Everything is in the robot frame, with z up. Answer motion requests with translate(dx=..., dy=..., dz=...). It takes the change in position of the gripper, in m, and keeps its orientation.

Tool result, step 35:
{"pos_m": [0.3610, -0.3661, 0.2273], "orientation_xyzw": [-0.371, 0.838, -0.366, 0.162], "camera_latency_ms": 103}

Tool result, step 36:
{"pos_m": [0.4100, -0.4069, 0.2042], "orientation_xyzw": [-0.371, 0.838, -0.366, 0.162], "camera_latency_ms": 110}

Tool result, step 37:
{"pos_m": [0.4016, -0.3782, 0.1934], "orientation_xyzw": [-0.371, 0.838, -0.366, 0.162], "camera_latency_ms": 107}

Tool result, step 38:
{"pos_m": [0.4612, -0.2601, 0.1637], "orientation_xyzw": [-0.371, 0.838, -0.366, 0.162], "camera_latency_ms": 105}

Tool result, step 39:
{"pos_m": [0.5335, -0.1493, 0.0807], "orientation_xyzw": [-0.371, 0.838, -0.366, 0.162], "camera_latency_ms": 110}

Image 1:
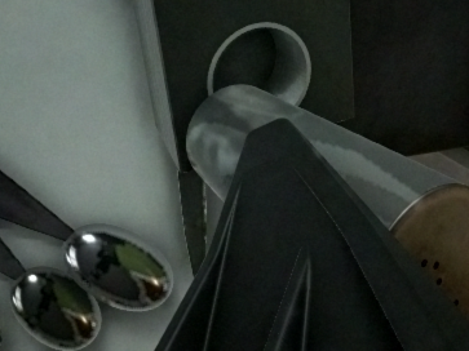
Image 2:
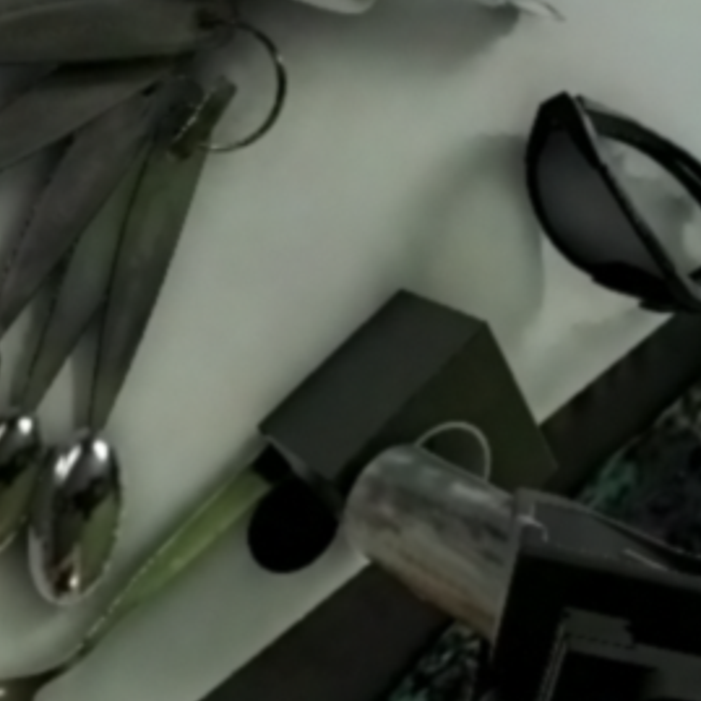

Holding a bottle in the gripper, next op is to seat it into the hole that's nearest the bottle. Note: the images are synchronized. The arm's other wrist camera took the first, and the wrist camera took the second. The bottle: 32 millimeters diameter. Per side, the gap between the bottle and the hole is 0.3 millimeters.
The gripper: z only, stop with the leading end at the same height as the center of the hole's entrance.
translate(dx=0.0000, dy=0.0000, dz=-0.0026)
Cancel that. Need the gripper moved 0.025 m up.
translate(dx=0.0000, dy=0.0000, dz=0.0250)
